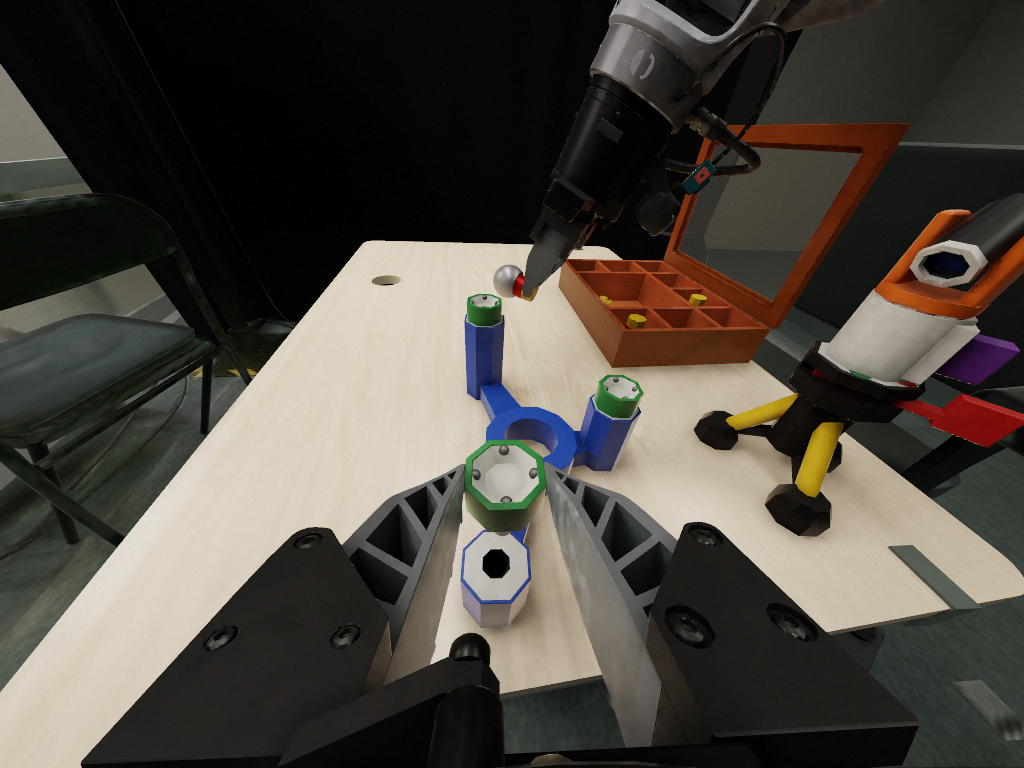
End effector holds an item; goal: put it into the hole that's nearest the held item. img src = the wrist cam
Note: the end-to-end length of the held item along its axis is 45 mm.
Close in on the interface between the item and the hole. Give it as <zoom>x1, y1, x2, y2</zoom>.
<zoom>420, 450, 560, 590</zoom>
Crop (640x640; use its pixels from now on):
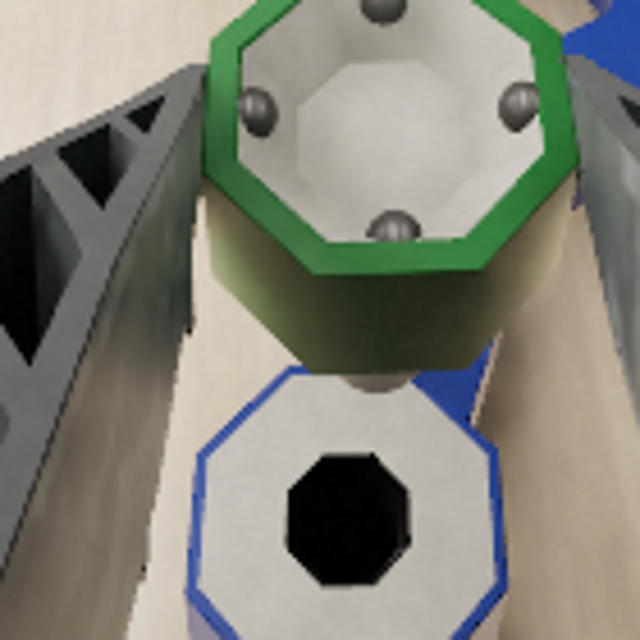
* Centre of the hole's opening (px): (347, 518)
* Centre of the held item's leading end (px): (376, 347)
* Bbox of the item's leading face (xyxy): [325, 297, 427, 399]
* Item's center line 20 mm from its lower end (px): (381, 249)
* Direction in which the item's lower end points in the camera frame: [-0.04, 0.75, 0.66]
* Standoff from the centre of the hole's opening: 32.7 mm
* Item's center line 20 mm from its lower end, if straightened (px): (385, 241)
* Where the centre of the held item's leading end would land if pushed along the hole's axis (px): (365, 484)
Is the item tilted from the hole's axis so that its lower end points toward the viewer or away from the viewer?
Away
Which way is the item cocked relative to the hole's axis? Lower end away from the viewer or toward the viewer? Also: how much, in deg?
2° away
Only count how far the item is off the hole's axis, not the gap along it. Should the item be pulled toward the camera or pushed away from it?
pulled
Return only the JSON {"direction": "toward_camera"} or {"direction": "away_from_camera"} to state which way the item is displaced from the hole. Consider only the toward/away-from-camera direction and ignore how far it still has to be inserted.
{"direction": "away_from_camera"}
